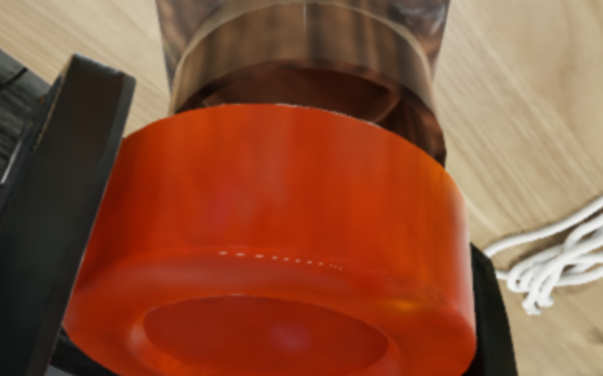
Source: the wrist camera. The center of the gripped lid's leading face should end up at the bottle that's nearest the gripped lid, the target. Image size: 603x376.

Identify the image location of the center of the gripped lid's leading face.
(277, 225)

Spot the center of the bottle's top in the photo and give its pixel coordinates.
(302, 171)

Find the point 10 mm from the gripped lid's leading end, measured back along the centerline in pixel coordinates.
(269, 301)

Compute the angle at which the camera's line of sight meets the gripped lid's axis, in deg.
58°

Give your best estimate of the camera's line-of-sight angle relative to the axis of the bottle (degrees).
47°

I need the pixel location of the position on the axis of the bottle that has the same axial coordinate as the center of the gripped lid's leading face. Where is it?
(302, 228)

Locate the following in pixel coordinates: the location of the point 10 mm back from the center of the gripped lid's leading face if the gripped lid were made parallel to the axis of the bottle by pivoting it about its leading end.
(274, 296)

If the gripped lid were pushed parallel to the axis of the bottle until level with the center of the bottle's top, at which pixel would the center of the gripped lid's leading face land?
(278, 168)

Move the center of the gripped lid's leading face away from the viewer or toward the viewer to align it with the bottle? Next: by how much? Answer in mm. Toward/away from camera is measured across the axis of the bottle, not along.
Away, 0.5 mm

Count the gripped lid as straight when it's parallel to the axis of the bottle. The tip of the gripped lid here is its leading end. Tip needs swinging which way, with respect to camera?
Away from the camera.

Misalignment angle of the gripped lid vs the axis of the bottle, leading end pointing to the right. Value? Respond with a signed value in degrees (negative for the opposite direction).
4

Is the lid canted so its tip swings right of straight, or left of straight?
Right
